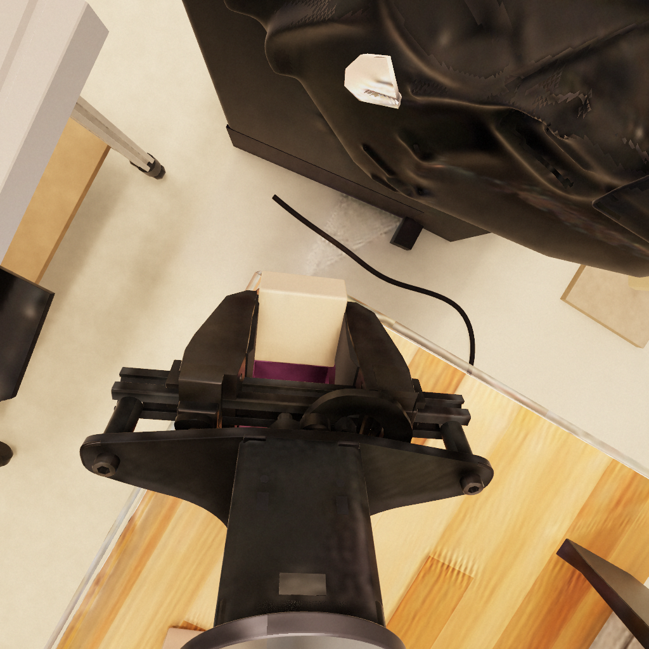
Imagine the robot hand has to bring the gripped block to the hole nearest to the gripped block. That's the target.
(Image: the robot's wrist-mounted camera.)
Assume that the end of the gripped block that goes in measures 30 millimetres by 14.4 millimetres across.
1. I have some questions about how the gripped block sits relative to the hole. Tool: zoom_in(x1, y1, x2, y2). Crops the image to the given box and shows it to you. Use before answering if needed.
zoom_in(220, 230, 380, 390)
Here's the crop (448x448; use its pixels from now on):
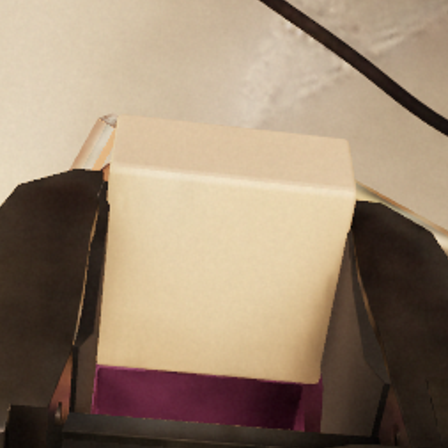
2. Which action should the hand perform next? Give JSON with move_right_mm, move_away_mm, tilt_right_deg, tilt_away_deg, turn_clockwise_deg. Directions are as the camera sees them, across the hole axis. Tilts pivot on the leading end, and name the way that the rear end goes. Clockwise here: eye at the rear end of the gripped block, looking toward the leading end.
{"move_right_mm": 0.1, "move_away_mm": -0.3, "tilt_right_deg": 0, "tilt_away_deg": -7, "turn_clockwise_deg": 0}
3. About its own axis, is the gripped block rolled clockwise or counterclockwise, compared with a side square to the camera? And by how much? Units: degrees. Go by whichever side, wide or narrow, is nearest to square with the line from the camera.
counterclockwise, 4°
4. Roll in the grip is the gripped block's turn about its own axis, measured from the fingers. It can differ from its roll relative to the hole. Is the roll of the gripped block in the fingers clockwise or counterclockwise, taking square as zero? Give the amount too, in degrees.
0°
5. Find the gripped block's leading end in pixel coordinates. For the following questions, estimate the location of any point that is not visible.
[208, 345]
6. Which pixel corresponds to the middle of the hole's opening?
[199, 414]
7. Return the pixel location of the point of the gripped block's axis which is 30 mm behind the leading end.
[234, 155]
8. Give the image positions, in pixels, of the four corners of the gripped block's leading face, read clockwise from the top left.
[103, 304], [313, 324], [318, 387], [93, 367]
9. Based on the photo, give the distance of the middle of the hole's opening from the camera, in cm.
18.3 cm
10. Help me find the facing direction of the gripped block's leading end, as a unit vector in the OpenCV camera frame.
[-0.15, 0.82, 0.55]
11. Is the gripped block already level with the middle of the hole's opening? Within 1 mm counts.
no
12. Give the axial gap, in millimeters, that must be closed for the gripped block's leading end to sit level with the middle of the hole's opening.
14 mm
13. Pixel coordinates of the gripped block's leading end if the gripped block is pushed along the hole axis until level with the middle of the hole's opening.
[198, 412]
